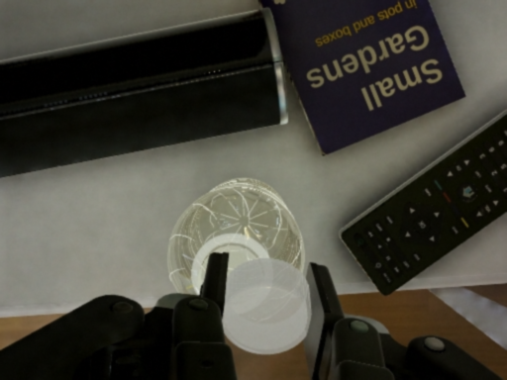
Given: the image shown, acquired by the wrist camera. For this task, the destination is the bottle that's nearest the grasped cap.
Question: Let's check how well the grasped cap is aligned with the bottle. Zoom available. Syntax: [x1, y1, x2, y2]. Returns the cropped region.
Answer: [120, 160, 340, 380]
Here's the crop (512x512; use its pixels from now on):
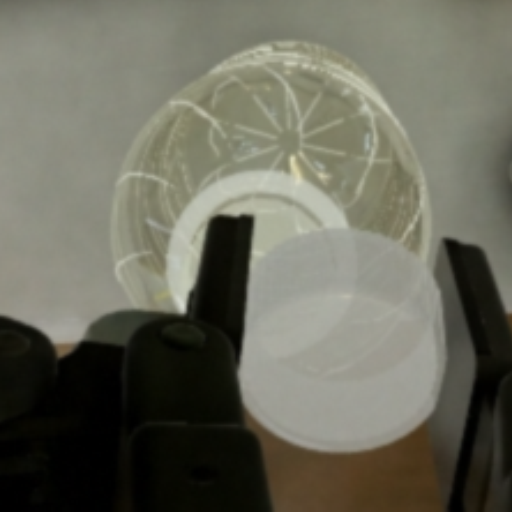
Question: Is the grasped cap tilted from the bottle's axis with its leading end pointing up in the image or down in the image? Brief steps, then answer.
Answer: Leading end at (339, 311)
10 mm back along its center line: (340, 358)
If it were straight, that would be at (340, 331)
The difference has a component of 29.1 px down in the image
At about 7.32 px/mm, that's 29.1 / 7.32 = 4.0 mm
Its rear end leans asin(4.0 / 10) = 24° that way, so its leading end points up in the image
So: Up
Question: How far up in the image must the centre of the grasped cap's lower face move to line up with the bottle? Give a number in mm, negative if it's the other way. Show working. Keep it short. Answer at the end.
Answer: Leading end at (339, 311), bottle at (257, 286)
Gap along the axis ≈ 16.3 mm
Pushed straight on, it lands at (338, 284)
Its miss has a component of 1.6 px up in the image
Scale that way ≈ 6.34 px/mm
Offset = 1.6 / 6.34 = 0.3 mm
So: -0.3
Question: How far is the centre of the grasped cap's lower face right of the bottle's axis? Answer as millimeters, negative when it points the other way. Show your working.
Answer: Leading end at (339, 311), bottle at (257, 286)
Gap along the axis ≈ 16.3 mm
Pushed straight on, it lands at (338, 284)
Its miss has a component of 81.1 px right
Scale that way ≈ 6.42 px/mm
Offset = 81.1 / 6.42 = 12.6 mm
So: 12.6
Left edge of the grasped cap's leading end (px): (237, 311)
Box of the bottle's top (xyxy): [180, 210, 333, 361]
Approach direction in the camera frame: [0.01, -0.06, 1.00]
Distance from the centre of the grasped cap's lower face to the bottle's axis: 12.6 mm
